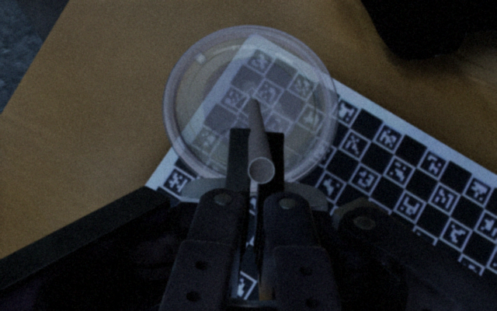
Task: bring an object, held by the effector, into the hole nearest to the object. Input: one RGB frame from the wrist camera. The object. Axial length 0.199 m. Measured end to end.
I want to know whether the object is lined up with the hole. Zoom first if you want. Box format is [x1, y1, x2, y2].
[220, 40, 320, 140]
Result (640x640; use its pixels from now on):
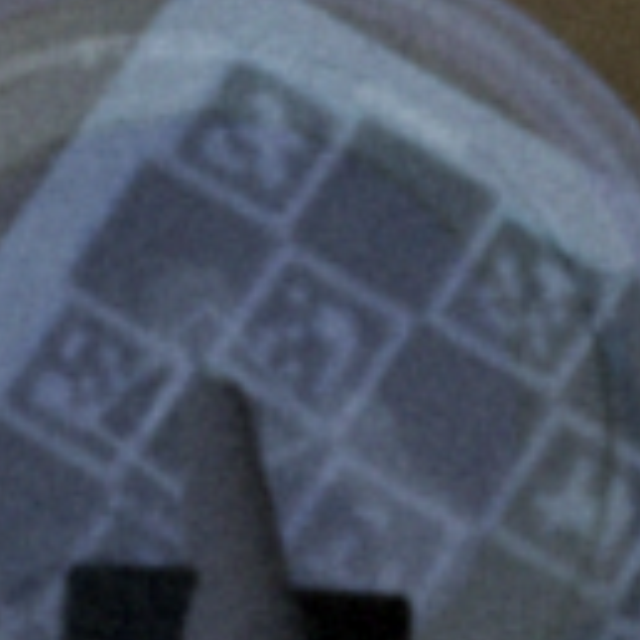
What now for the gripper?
Tilt the object's top 24.3 degrees farther from the camera, pivoting on its leading end. Then push it straight in.
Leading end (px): (216, 407)
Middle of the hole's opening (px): (215, 401)
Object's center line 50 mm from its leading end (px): (222, 457)
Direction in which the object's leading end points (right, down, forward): [0.00, -0.16, 0.99]
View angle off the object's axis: 4.3 degrees
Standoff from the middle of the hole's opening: 1.2 mm
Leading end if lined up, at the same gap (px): (215, 396)
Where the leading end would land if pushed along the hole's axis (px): (215, 412)
